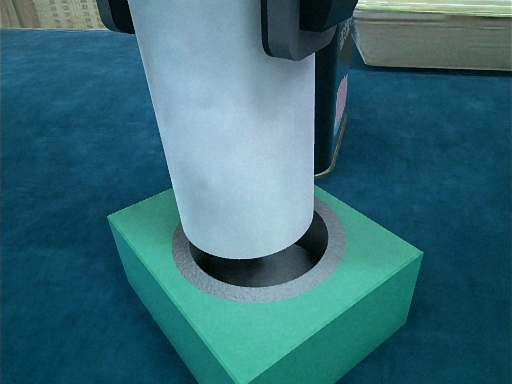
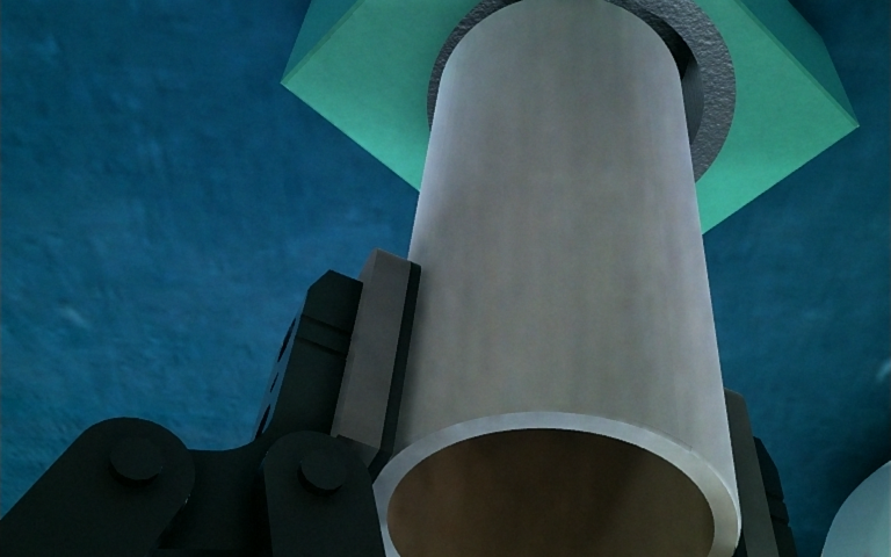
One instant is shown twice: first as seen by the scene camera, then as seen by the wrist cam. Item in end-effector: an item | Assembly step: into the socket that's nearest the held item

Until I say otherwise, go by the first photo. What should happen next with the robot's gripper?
Move the item 3.3 mm right and 5.6 mm towards the camera. Then guide it straight in.
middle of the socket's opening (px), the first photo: x=258, y=234
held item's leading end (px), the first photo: x=247, y=211
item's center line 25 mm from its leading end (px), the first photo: x=240, y=151
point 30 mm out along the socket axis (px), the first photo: x=254, y=162
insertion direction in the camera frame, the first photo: [0.05, 0.81, 0.59]
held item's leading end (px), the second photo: x=558, y=106
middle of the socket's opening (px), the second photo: x=578, y=110
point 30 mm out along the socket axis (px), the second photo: x=583, y=199
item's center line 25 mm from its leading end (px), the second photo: x=556, y=184
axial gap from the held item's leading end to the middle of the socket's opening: 6.4 mm
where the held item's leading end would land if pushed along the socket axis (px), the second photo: x=557, y=89
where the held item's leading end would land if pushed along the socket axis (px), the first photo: x=248, y=224
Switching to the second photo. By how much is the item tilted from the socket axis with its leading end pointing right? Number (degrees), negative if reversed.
1
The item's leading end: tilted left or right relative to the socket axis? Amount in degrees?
1 deg right
